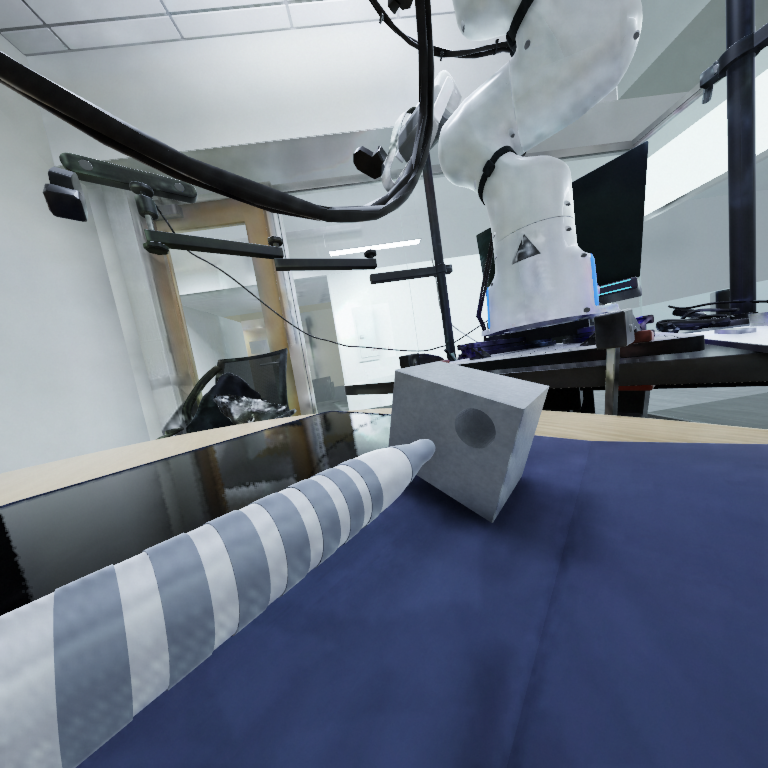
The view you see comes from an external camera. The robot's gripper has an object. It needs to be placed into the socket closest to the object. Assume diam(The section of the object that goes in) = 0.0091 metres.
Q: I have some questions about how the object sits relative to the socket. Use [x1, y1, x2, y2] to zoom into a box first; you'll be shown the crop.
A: [280, 320, 550, 590]
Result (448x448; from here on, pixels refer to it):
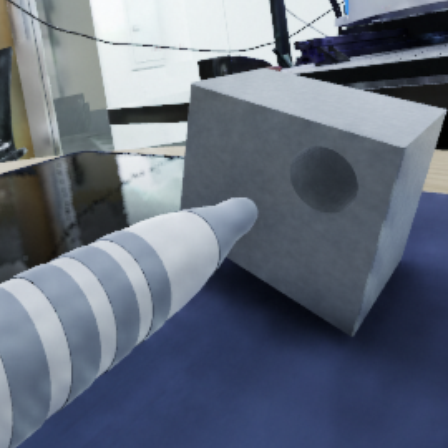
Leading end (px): [247, 209]
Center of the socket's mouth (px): [321, 179]
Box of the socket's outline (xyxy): [289, 146, 357, 213]
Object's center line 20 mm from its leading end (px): [159, 263]
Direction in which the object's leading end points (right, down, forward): [0.59, -0.05, 0.81]
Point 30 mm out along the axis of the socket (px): [234, 242]
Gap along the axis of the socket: 29 mm
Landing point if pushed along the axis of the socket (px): [331, 155]
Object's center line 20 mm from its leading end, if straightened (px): [140, 278]
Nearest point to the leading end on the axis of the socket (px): [237, 241]
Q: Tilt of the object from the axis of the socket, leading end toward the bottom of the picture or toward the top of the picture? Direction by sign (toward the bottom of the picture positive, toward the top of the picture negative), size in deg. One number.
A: 8
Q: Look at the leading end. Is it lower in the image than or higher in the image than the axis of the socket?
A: Higher
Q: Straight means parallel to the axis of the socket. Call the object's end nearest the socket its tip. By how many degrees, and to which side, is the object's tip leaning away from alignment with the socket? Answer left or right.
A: 7 degrees, left
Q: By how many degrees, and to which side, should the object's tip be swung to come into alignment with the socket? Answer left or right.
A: 7 degrees, right
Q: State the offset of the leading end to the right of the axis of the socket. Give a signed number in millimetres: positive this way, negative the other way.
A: 1
